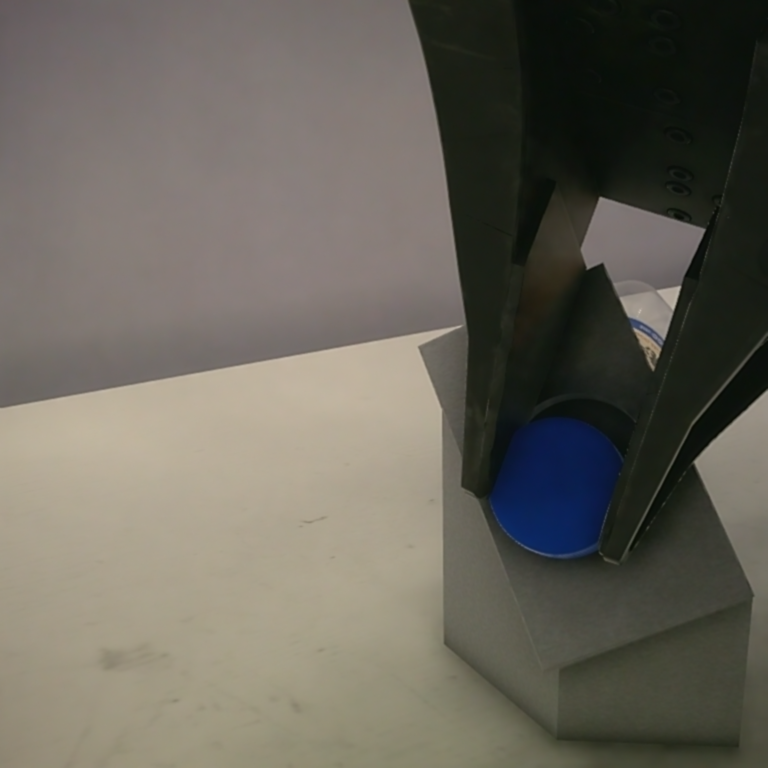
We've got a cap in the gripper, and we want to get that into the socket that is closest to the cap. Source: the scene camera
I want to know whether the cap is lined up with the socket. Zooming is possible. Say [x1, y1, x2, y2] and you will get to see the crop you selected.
[390, 370, 750, 730]
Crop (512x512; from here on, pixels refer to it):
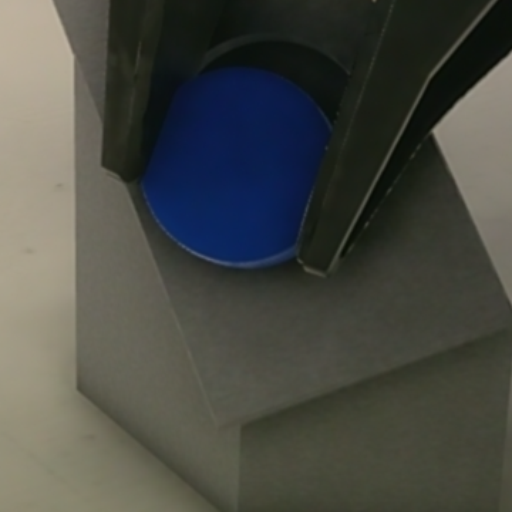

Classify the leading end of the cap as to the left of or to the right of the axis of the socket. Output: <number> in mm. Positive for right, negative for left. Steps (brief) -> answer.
Leading end at [246, 171], socket at [264, 133]
Gap along the axis ≈ 1.5 mm
Pushed straight in, it lands at [247, 172]
Its miss has a component of 18.4 px left
Scale that way ≈ 6.2 px/mm
Offset = 18.4 / 6.2 = 3.0 mm
So: -3.0

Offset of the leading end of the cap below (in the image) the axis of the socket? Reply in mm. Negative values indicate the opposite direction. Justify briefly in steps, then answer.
Leading end at [246, 171], socket at [264, 133]
Gap along the axis ≈ 1.5 mm
Pushed straight in, it lands at [247, 172]
Its miss has a component of 37.9 px toward the bottom of the picture
Scale that way ≈ 6.15 px/mm
Offset = 37.9 / 6.15 = 6.2 mm
So: 6.2

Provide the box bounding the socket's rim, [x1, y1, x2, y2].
[163, 33, 369, 237]

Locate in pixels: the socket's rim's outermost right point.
[370, 129]

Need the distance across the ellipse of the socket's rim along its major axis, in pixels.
207

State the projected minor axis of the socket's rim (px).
204

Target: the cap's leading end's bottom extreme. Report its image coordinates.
[249, 268]

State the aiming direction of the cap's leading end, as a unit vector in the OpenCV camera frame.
[0.31, 0.21, 0.93]
